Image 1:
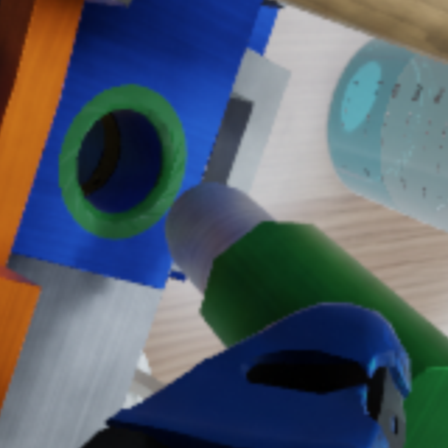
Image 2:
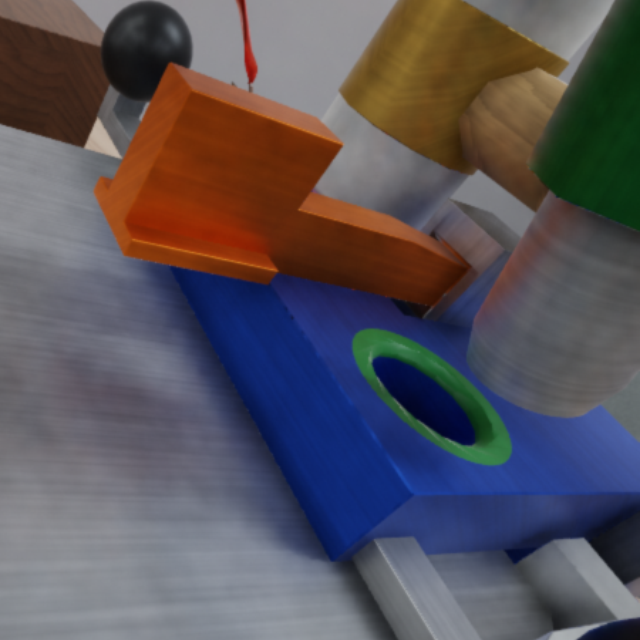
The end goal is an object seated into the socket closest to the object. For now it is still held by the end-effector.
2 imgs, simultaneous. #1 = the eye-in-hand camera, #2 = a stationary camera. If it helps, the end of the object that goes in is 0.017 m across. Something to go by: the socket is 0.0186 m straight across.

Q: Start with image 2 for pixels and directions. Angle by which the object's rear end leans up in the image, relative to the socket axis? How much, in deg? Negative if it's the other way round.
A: 13

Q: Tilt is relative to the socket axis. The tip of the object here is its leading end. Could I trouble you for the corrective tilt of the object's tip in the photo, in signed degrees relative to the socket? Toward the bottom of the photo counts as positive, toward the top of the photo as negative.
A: -13°

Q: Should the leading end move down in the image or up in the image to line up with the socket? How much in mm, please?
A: up, 6.9 mm

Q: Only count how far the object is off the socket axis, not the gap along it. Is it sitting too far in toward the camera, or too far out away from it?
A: Too far in toward the camera

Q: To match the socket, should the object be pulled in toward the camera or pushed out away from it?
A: Pushed out

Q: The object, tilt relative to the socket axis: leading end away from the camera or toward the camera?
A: away

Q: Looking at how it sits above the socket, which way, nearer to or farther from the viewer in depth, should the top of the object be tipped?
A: Away from the viewer
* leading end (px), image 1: (201, 220)
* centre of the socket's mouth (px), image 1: (125, 164)
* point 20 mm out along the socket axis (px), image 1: (197, 189)
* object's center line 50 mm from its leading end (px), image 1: (362, 381)
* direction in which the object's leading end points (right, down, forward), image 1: [-0.45, -0.52, 0.73]
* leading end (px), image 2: (526, 379)
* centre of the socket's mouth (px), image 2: (430, 391)
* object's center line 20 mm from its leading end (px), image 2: (627, 233)
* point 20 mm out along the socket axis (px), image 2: (539, 289)
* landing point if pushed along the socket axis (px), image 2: (451, 442)
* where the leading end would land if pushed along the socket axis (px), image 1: (158, 203)

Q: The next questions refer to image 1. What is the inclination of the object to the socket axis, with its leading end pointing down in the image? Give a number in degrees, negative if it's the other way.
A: -14

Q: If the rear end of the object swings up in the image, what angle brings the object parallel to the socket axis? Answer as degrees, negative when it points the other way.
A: 14
